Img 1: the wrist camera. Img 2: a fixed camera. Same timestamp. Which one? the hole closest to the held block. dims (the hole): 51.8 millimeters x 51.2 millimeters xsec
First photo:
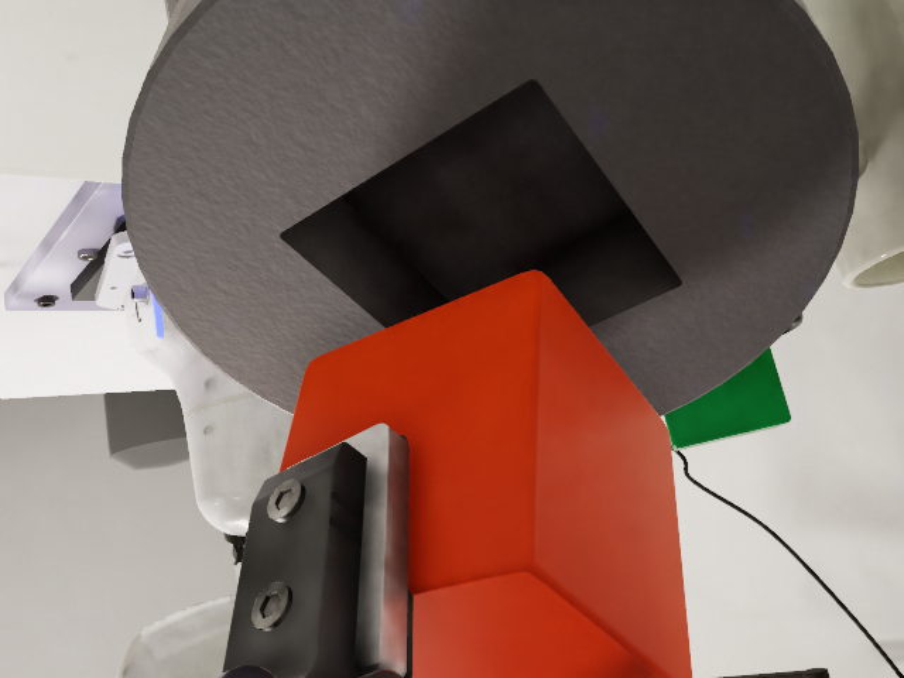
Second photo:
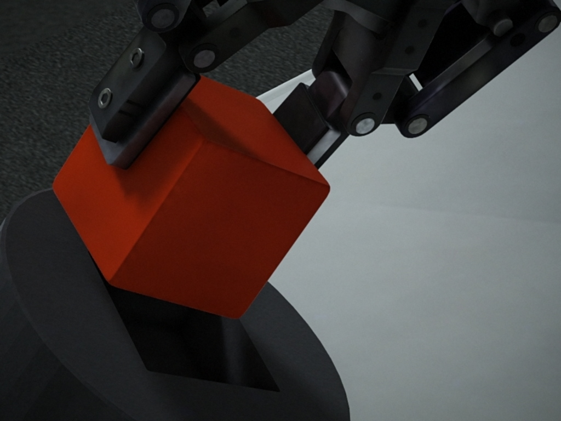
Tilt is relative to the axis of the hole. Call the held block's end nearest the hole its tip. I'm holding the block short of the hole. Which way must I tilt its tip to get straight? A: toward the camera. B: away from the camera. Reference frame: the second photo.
B
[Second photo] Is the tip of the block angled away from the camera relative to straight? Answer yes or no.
no
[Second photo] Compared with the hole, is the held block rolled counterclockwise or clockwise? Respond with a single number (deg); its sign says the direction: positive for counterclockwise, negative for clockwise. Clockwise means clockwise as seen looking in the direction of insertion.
-1
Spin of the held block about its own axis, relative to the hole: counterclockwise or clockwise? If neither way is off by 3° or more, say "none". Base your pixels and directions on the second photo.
none
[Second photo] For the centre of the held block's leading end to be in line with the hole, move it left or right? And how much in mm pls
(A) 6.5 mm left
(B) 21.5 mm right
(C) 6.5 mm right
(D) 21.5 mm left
B
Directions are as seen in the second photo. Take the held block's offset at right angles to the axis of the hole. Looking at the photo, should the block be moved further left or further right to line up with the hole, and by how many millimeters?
Further right, 21.5 mm
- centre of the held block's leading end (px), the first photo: [492, 394]
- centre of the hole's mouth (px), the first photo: [487, 260]
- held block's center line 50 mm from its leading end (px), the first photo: [473, 666]
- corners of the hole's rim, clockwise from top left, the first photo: [276, 235], [533, 76], [684, 284], [455, 387]
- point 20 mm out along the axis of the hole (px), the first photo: [491, 346]
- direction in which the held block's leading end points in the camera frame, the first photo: [0.08, -0.76, 0.65]
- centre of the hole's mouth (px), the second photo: [184, 321]
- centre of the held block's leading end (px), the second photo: [144, 253]
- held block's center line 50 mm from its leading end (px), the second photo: [236, 119]
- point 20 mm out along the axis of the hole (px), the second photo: [219, 273]
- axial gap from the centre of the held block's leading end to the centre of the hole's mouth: 12.6 mm
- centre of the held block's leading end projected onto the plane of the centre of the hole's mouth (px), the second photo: [122, 284]
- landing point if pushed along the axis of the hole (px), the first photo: [489, 342]
